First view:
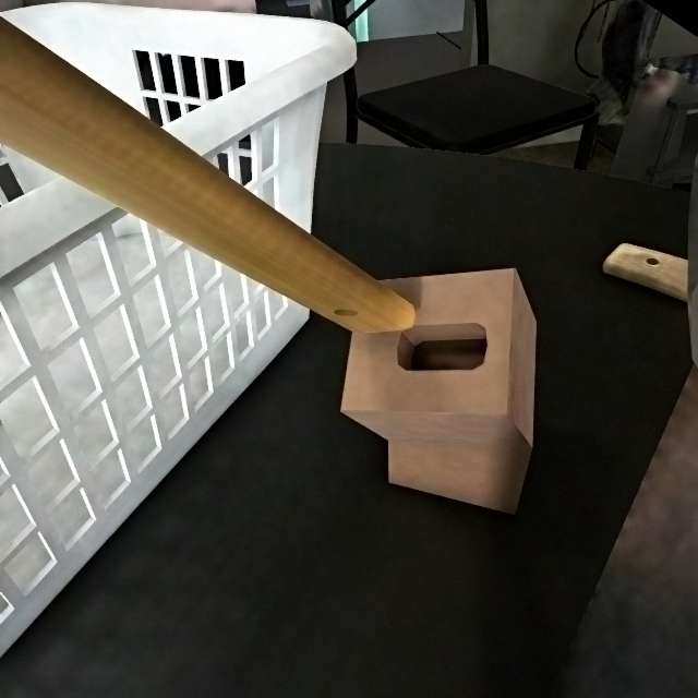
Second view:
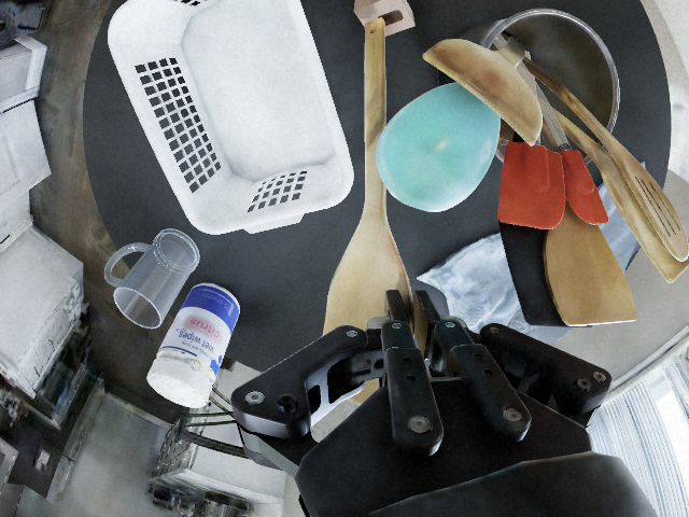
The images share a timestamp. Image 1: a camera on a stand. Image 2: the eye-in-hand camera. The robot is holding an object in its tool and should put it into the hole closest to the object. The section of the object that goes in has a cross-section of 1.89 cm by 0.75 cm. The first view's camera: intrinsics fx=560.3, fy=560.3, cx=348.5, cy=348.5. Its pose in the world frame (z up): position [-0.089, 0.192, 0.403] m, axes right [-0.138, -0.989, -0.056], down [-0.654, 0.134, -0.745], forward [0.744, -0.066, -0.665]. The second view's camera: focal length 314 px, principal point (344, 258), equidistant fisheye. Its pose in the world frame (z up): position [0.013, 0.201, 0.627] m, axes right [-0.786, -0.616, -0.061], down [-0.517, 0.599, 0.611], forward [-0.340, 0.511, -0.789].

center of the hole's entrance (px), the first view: (440, 346)
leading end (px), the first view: (385, 320)
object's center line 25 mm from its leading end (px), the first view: (336, 290)
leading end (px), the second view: (374, 22)
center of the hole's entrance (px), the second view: (390, 18)
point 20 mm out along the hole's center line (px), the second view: (391, 27)
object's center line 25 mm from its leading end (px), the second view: (374, 37)
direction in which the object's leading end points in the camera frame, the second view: [0.06, -0.98, 0.20]
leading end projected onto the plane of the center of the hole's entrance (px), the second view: (374, 19)
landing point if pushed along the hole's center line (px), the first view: (394, 330)

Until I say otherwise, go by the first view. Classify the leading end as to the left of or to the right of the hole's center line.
left

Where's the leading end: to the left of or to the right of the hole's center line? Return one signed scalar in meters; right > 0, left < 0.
-0.013

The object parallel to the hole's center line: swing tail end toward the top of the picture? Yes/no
yes

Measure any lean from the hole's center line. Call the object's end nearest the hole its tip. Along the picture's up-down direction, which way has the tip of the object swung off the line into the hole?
Upward

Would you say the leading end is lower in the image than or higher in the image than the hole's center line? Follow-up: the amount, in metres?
0.007 m higher

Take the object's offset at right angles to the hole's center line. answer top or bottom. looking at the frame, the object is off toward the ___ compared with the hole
top

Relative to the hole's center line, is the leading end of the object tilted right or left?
right

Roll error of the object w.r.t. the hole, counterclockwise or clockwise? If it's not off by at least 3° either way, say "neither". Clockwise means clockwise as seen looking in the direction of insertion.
neither
